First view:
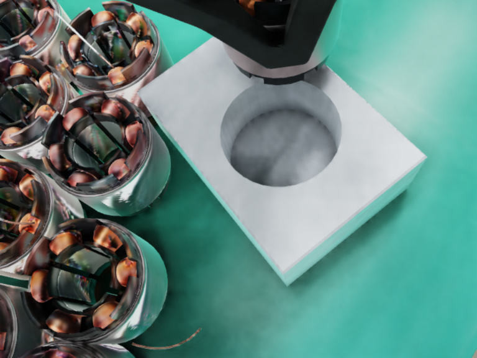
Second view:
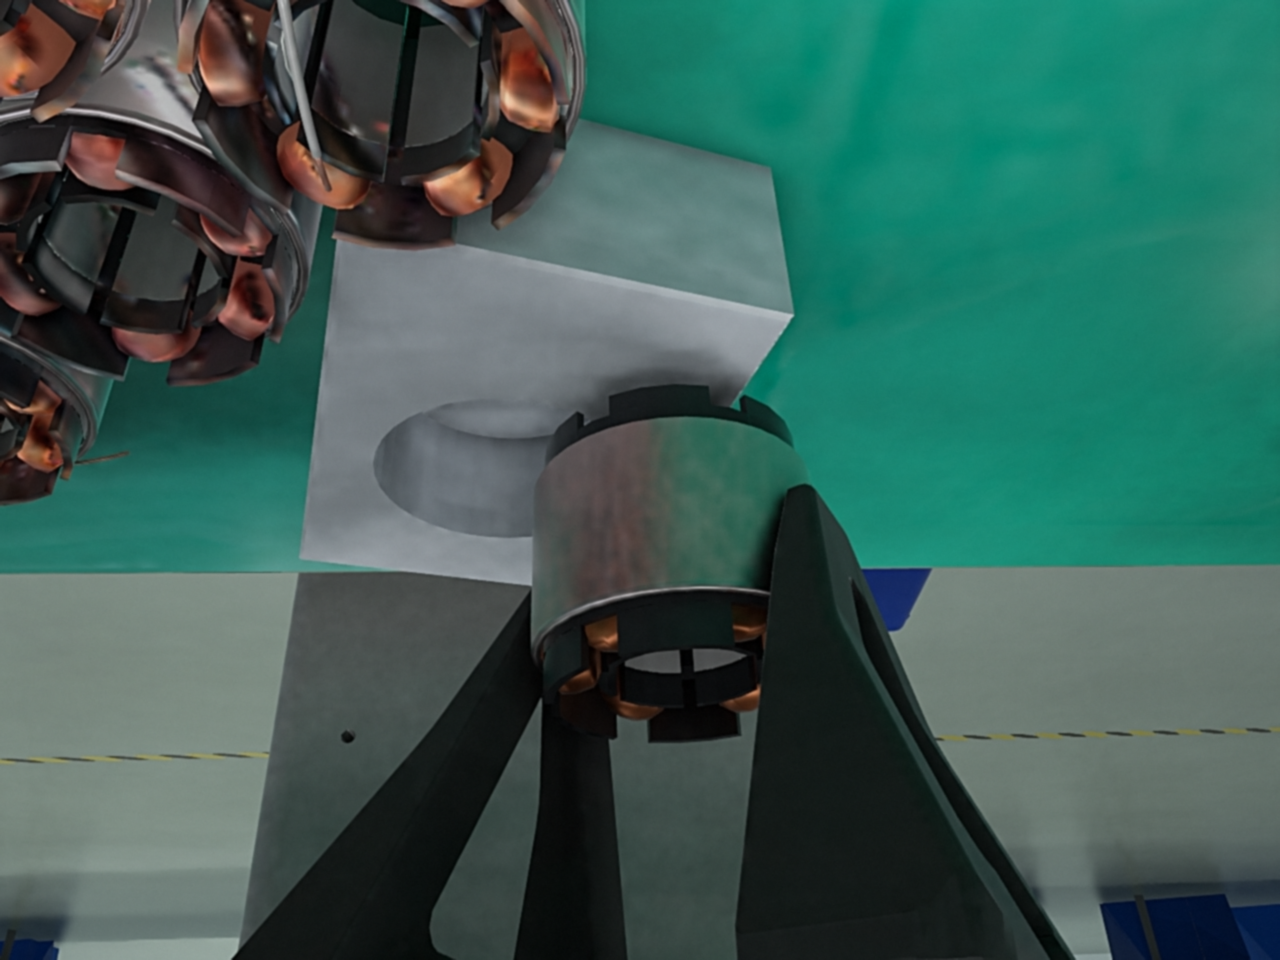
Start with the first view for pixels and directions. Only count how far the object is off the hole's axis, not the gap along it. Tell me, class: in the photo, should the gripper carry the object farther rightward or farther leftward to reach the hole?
It should carry it farther leftward.

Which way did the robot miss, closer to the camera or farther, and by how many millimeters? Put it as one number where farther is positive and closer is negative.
+34.1 mm

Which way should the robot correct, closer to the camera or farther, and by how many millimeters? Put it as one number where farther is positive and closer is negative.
-34.1 mm
